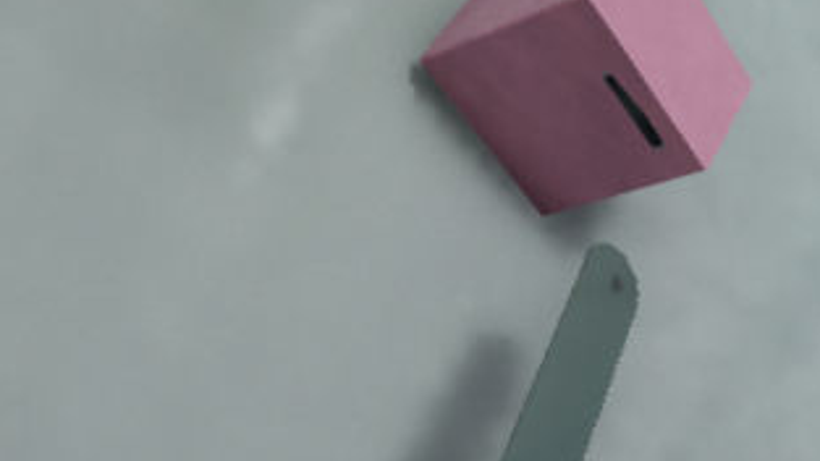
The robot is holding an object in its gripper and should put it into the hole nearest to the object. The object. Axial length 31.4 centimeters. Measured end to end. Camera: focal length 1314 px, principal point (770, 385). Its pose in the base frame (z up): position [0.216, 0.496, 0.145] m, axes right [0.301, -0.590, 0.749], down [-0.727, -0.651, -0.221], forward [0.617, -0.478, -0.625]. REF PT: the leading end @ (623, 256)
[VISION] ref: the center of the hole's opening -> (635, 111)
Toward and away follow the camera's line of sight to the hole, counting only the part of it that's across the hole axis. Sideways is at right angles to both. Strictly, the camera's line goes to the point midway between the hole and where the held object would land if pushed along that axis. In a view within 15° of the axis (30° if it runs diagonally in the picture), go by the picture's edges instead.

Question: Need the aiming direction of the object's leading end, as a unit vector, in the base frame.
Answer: [0.99, 0.03, -0.15]
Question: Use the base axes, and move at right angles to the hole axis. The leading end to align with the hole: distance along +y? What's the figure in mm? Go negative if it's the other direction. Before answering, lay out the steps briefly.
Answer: Move right ≈ -9.0 mm, along [0.00, -0.91, 0.42]
Move farther from the camera ≈ -6.2 mm, along [0.00, -0.42, -0.91]
y: -9.0 × -0.91 + -6.2 × -0.42 = 10.8 mm
Answer: 10.8
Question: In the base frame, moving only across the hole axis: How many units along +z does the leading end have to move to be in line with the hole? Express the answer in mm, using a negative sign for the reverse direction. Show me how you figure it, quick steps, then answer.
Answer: Move right ≈ -9.0 mm, along [0.00, -0.91, 0.42]
Move farther from the camera ≈ -6.2 mm, along [0.00, -0.42, -0.91]
z: -9.0 × 0.42 + -6.2 × -0.91 = 1.9 mm
Answer: 1.9
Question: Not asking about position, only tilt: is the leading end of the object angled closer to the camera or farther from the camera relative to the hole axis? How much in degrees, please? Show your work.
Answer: Leading end at (623, 256)
30 mm back along its center line: (565, 406)
If it were straight, that would be at (537, 411)
The difference has a component of 16.0 px closer to the camera
At about 4.3 px/mm, that's 16.0 / 4.3 = 3.7 mm
Its rear end leans asin(3.7 / 30) = 7° that way, so its leading end points farther from the camera
Answer: Farther, 7 degrees
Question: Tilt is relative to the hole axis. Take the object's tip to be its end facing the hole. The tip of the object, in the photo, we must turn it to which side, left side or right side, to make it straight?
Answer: right
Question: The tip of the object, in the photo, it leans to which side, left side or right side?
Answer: left
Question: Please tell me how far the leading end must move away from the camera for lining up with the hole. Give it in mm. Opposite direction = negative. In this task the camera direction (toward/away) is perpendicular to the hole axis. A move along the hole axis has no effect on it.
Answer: -6.2
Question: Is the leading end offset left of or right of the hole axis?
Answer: Right
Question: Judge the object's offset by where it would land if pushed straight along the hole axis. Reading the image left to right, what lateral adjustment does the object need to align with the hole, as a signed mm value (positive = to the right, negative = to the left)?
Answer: -9.0 mm
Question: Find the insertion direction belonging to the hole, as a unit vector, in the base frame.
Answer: [1.00, 0.00, 0.00]
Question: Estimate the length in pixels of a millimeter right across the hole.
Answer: 6.9
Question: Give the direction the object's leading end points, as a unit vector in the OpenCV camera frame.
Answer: [0.17, -0.70, 0.69]
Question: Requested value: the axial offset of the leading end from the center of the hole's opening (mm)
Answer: 20.1 mm
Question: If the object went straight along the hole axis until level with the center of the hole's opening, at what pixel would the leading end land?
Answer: (672, 168)
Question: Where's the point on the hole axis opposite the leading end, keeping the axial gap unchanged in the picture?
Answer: (581, 198)
